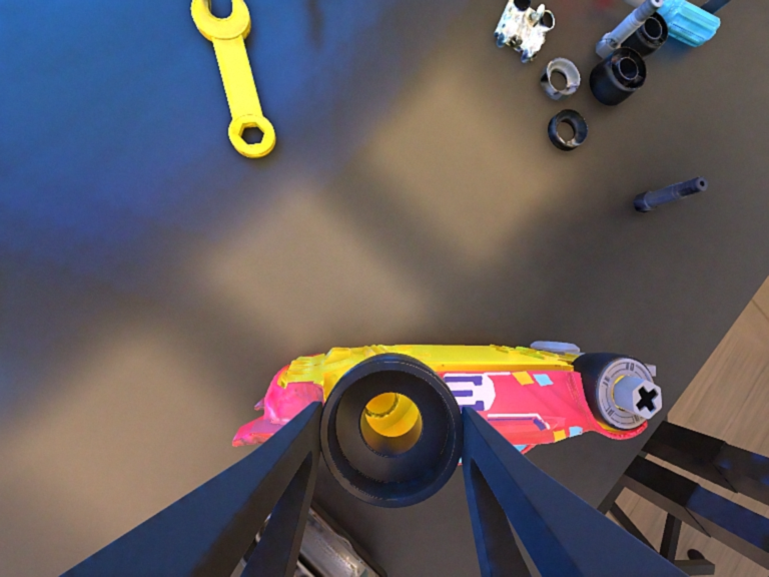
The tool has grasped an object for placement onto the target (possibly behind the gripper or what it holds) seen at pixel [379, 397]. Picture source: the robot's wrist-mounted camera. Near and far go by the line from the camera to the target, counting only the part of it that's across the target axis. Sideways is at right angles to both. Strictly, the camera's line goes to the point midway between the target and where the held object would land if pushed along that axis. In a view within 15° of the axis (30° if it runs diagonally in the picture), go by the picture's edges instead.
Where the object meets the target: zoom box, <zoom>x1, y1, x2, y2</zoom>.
<zoom>320, 310, 510, 500</zoom>
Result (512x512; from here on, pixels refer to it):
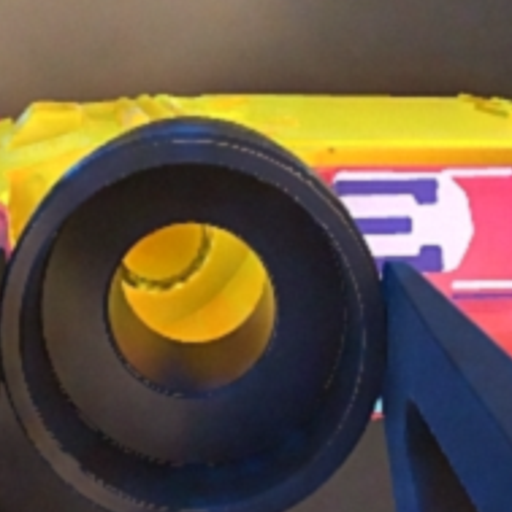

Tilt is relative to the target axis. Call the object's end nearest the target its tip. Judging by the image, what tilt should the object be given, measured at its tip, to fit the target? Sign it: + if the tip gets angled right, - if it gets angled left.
-11°

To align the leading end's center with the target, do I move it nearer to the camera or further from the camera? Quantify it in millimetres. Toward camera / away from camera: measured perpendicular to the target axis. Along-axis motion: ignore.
further, 2.7 mm

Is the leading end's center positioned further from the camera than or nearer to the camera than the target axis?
nearer

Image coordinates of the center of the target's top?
(159, 236)

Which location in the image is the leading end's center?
(192, 266)

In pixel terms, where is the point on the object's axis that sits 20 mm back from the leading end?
(191, 323)

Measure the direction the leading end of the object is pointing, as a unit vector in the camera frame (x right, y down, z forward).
[0.03, 0.06, 1.00]

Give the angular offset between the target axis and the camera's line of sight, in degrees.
19°

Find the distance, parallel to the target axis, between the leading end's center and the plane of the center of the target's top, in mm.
26.2 mm

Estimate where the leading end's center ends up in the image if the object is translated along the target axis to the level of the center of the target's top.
(161, 217)

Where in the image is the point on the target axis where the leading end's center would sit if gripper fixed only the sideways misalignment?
(191, 289)

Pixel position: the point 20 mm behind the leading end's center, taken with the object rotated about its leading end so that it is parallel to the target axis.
(227, 320)
